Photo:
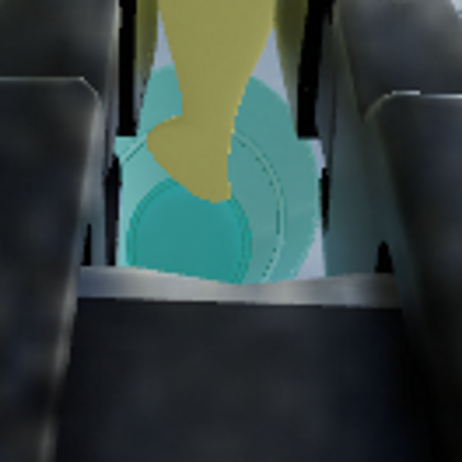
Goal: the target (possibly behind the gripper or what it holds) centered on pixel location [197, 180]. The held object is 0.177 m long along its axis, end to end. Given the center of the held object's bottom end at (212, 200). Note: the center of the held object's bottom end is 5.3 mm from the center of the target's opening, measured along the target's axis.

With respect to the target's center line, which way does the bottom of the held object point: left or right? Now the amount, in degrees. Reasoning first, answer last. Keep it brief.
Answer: Bottom at (212, 200)
50 mm back along its center line: (218, 161)
If it were straight, that would be at (221, 162)
The difference has a component of 3.2 px left
At about 3.59 px/mm, that's 3.2 / 3.59 = 0.9 mm
Its tail end leans asin(0.9 / 50) = 1° that way, so its bottom points right
So: 1° right
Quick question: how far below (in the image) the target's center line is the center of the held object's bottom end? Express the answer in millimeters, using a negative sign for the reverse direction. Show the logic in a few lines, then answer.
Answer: Bottom at (212, 200), target at (197, 180)
Gap along the axis ≈ 5.3 mm
Pushed straight in, it lands at (211, 204)
Its miss has a component of 23.7 px down in the image
Scale that way ≈ 3.14 px/mm
Offset = 23.7 / 3.14 = 7.5 mm
So: 7.5
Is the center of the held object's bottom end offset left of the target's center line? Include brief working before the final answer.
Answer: Bottom at (212, 200), target at (197, 180)
Gap along the axis ≈ 5.3 mm
Pushed straight in, it lands at (211, 204)
Its miss has a component of 14.1 px right
Scale that way ≈ 2.89 px/mm
Offset = 14.1 / 2.89 = 4.9 mm
So: No
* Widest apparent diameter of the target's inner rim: 259 px
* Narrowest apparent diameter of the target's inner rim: 237 px
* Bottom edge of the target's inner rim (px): (196, 324)
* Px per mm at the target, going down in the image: 3.1
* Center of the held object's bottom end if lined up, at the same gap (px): (198, 176)
